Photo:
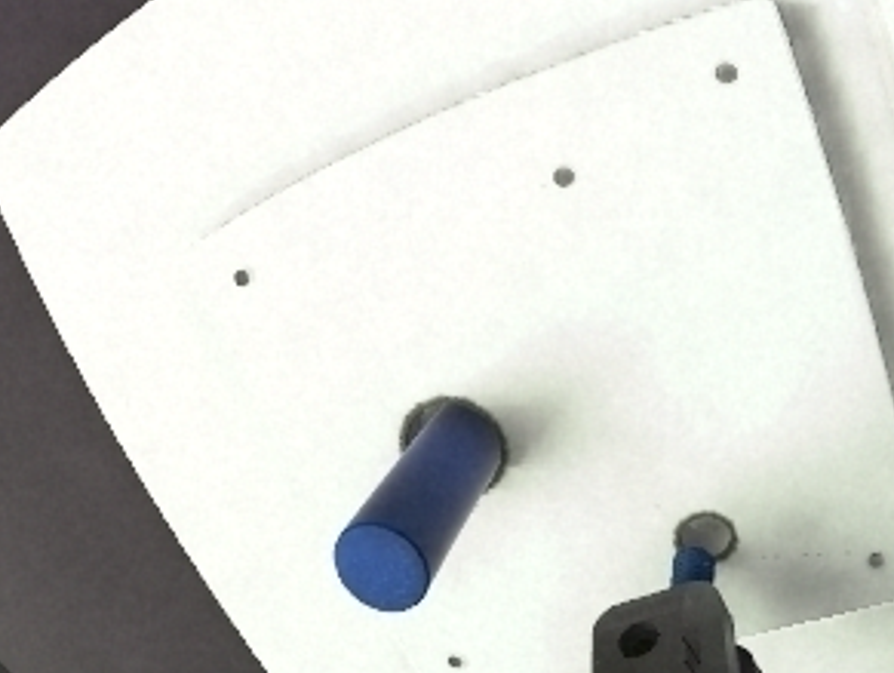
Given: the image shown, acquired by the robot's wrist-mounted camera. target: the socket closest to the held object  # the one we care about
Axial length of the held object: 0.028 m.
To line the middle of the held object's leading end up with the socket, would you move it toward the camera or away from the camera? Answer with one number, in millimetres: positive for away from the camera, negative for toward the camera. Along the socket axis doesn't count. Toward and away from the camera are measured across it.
-3
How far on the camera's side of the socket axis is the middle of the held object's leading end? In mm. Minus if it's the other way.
-3
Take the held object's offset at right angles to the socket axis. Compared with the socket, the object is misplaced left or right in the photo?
Left
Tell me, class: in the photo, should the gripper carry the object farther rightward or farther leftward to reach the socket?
It should carry it farther rightward.
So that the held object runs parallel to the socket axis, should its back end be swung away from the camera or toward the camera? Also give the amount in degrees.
Hard to tell from this view: probably between 31° toward and 1° away. A closer look or another angle would help.
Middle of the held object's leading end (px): [694, 559]
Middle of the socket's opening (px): [705, 539]
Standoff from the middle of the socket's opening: 2 mm
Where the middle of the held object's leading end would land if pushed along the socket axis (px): [695, 553]
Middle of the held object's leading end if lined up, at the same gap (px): [704, 546]
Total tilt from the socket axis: 15°
